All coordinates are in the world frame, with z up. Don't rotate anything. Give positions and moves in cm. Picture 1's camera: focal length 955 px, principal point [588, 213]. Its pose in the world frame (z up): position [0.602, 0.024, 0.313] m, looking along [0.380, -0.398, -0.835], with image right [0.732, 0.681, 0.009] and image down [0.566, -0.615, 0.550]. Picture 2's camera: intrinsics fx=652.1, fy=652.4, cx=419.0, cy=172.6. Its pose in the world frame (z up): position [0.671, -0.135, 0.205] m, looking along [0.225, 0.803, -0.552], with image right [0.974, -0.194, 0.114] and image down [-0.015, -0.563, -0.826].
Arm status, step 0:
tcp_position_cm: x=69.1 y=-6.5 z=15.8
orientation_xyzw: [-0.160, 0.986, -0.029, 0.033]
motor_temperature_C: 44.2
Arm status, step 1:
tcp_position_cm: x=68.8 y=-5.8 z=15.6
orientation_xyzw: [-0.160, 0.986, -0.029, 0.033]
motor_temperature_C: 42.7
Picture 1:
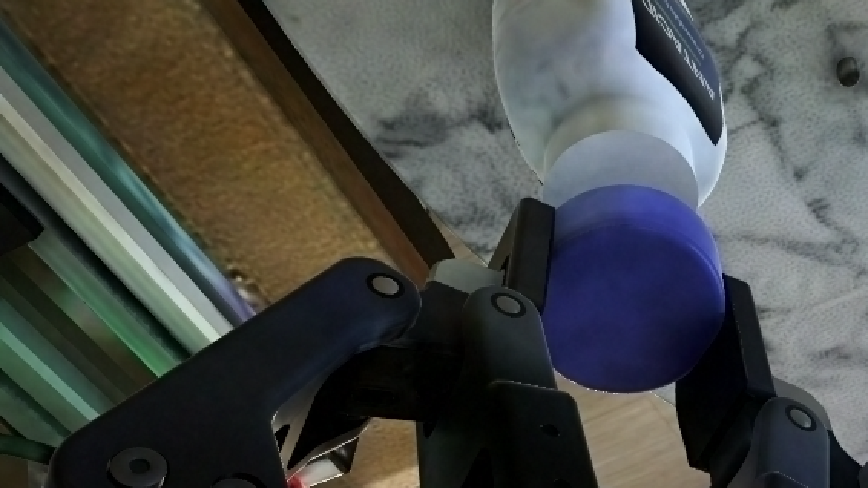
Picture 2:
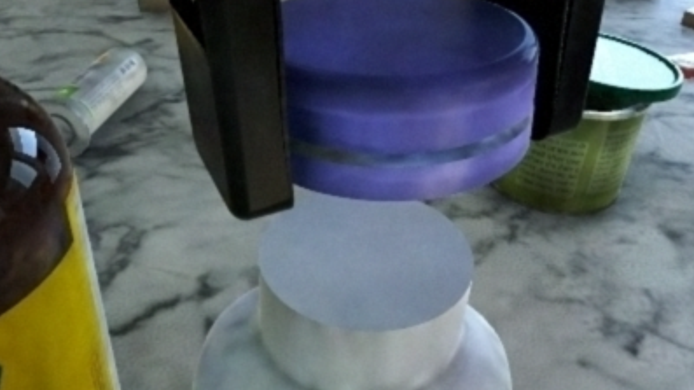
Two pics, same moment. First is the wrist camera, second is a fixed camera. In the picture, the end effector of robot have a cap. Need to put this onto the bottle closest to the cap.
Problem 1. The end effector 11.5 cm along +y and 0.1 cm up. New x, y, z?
x=68.8 y=5.7 z=15.7

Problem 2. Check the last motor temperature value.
42.7 C

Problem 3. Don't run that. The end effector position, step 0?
x=69.1 y=-6.5 z=15.8
